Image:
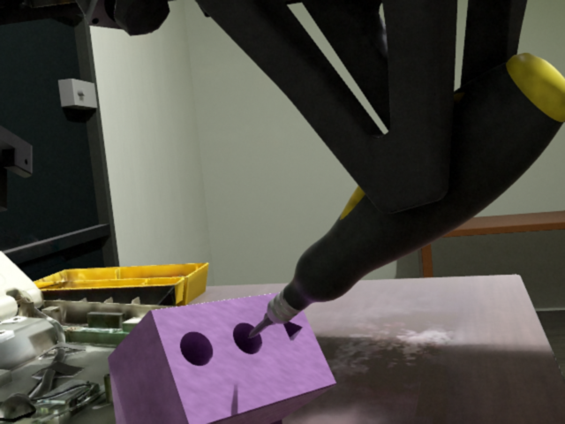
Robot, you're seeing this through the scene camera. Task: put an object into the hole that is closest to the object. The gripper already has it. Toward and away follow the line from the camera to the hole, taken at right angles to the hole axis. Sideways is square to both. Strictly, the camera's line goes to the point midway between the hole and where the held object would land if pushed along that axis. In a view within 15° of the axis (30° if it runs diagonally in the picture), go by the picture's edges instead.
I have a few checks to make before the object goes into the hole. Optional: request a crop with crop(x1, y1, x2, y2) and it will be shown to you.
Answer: crop(170, 270, 310, 410)
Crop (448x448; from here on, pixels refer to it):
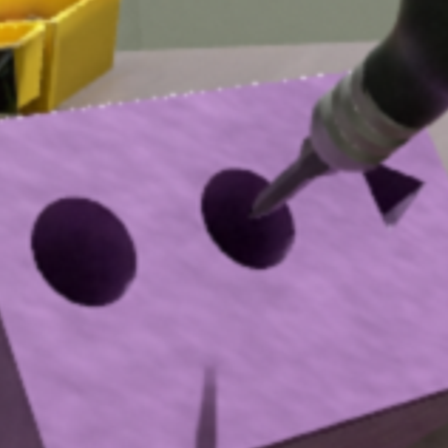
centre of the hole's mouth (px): (248, 218)
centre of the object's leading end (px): (250, 216)
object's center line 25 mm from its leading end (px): (402, 86)
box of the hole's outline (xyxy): [201, 168, 294, 269]
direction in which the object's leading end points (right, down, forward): [-0.55, 0.57, 0.61]
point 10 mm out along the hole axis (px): (303, 171)
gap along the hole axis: 6.6 mm
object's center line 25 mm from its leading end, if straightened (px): (404, 86)
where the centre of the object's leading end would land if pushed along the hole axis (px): (214, 246)
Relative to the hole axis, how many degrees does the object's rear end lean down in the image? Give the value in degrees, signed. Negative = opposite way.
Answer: 0
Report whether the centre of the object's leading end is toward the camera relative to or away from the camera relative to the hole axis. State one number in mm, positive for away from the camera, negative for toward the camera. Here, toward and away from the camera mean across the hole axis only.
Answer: -5.6
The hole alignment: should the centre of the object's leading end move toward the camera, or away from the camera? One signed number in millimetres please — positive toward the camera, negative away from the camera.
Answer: -5.6
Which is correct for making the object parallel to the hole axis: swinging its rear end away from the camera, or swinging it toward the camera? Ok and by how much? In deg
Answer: 0°
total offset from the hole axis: 5.6 mm
